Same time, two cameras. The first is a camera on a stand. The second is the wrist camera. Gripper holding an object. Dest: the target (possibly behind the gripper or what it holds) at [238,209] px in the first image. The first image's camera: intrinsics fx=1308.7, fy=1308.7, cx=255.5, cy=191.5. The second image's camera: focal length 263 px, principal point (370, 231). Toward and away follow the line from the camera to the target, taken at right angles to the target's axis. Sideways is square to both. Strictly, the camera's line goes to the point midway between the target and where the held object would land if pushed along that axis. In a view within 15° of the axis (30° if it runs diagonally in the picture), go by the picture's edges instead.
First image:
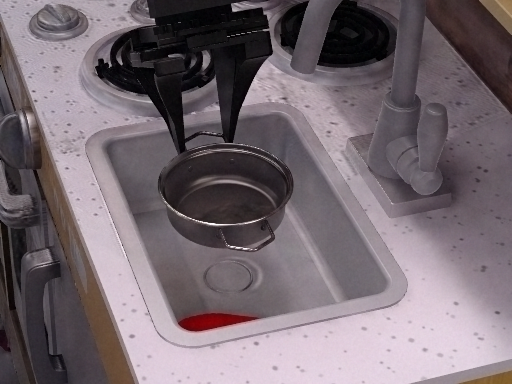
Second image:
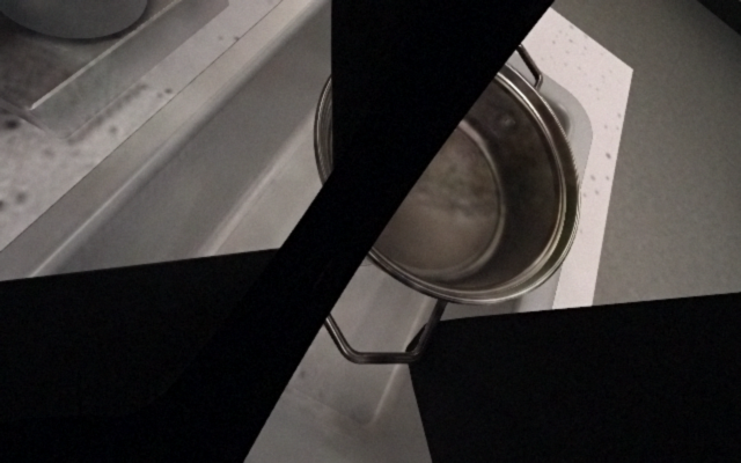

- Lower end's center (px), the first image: (226, 214)
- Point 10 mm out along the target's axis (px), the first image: (239, 199)
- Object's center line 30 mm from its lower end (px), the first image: (225, 182)
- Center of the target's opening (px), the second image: (389, 189)
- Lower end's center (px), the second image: (424, 186)
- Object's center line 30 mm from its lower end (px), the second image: (464, 151)
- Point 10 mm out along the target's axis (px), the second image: (396, 179)
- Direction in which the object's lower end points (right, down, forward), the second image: [-0.27, 0.24, 0.93]
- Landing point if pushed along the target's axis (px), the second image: (419, 190)
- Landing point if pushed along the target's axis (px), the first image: (225, 218)

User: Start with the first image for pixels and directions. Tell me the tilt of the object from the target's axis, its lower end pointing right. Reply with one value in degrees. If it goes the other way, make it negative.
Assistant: 1

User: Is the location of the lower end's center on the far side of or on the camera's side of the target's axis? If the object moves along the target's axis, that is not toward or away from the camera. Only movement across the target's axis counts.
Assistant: Camera's side

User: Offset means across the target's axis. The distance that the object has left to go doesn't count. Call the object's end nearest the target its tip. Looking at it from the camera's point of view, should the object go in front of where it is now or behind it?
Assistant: behind
